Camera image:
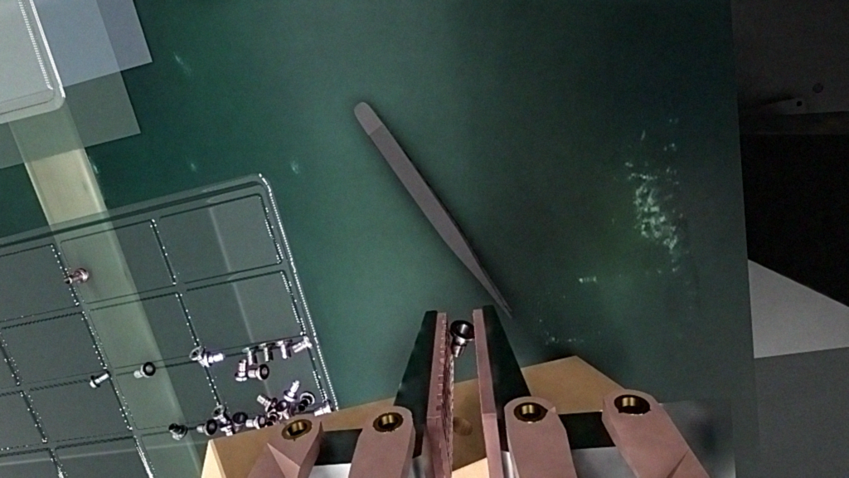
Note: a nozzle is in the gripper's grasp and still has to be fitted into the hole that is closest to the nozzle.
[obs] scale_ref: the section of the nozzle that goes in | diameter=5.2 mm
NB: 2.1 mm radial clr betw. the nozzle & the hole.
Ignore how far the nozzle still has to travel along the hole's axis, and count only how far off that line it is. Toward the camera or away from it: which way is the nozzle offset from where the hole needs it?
Toward
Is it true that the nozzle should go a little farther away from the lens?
Yes
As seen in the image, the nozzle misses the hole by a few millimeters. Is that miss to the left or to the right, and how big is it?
To the left, 10.4 mm
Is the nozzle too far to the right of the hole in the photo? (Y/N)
N
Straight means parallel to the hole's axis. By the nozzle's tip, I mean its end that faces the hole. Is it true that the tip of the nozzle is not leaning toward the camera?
Yes
